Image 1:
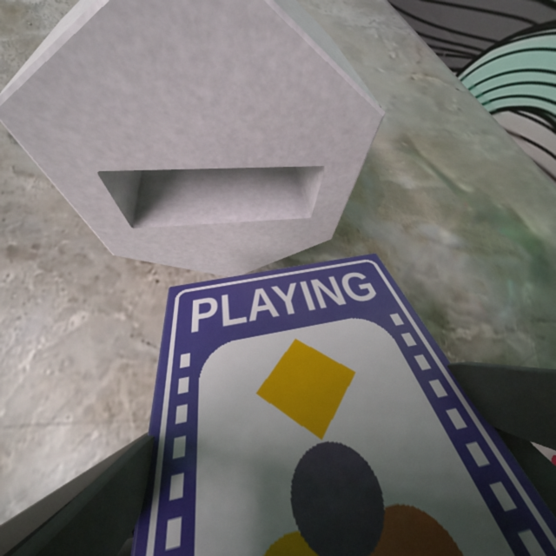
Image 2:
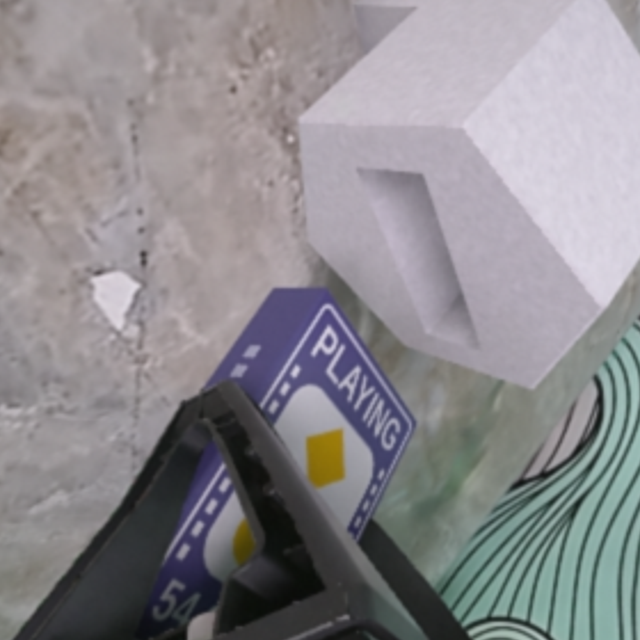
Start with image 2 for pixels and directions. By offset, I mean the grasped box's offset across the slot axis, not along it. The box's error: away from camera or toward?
Away from the camera.
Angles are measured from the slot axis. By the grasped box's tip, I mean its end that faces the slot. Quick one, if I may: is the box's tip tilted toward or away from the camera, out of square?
Away
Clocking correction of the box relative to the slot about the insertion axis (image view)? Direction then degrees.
CW 5.2 deg
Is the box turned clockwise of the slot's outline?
No.
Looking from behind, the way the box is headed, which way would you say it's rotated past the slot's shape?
Counterclockwise.
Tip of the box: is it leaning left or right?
Left.
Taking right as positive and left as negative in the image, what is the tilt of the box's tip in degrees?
-8.9°
